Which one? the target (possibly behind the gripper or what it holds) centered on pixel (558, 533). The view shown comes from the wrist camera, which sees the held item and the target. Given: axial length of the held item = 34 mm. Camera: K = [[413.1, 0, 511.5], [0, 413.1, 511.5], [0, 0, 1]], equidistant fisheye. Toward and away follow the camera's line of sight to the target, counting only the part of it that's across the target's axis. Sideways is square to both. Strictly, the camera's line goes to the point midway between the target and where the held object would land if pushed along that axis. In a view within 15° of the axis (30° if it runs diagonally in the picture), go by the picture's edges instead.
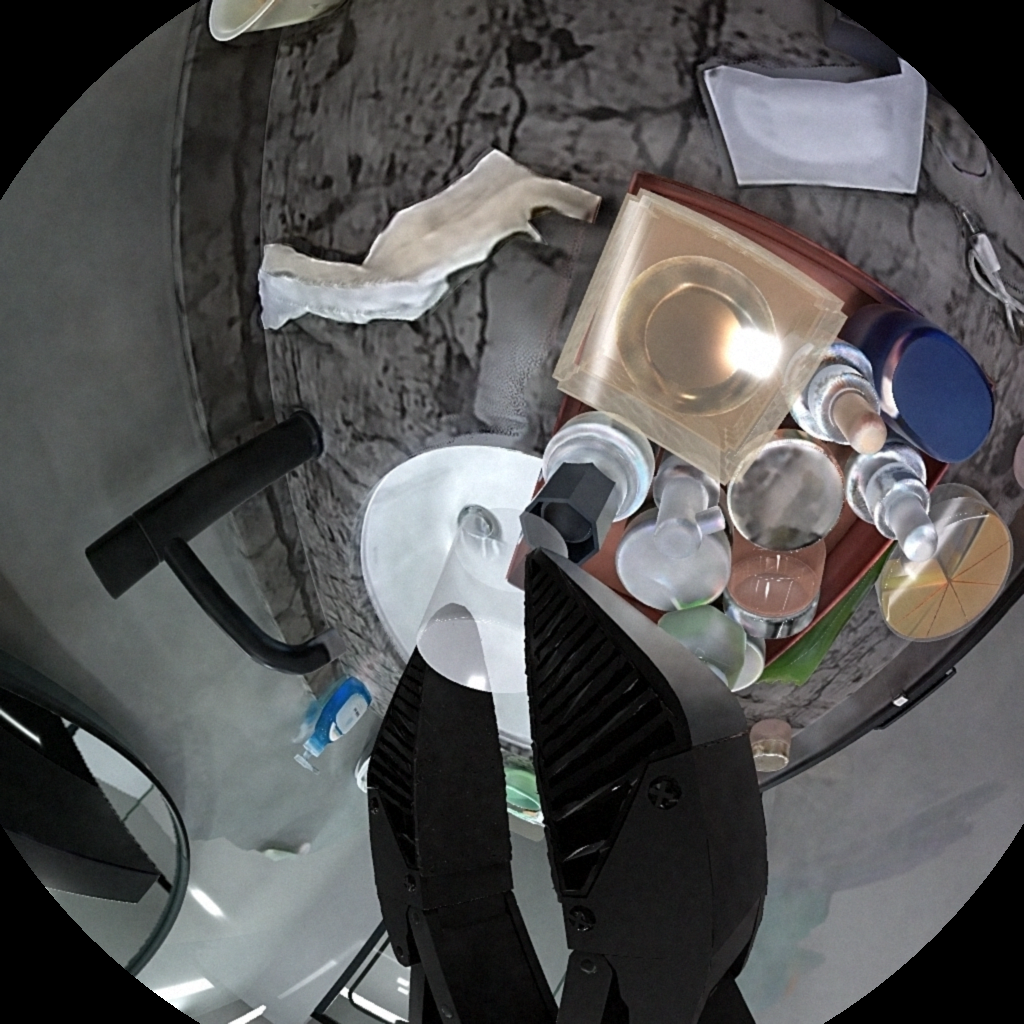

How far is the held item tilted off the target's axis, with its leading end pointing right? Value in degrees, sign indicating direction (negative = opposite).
-16
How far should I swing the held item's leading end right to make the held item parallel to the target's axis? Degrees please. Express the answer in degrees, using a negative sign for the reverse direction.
+16
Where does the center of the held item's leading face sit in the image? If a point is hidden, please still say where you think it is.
(510, 553)
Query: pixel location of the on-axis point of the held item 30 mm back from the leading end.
(488, 645)
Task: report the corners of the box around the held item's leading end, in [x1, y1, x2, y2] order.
[454, 508, 567, 592]
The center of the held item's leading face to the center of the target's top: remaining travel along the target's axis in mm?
15.9 mm
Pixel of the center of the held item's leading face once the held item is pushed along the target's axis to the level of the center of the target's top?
(533, 522)
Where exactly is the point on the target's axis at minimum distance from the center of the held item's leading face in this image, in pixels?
(537, 566)
